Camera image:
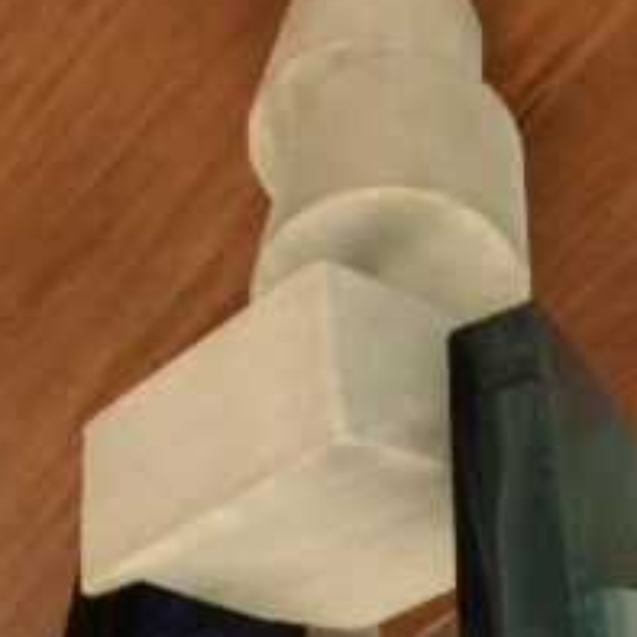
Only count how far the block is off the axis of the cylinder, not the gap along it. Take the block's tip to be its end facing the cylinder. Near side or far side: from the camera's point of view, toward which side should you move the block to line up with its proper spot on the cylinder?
Far side

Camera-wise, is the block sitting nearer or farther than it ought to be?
nearer

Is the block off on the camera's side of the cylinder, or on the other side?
the camera's side

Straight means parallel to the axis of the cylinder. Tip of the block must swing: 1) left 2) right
2

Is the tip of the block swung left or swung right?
It's swung left.

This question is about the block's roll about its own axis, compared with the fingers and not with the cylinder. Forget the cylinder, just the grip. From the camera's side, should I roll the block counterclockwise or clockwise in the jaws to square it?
clockwise

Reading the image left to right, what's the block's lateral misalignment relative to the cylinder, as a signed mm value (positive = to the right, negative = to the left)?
-4.3 mm

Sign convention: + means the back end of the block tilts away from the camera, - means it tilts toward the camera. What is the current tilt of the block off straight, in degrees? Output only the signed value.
+18
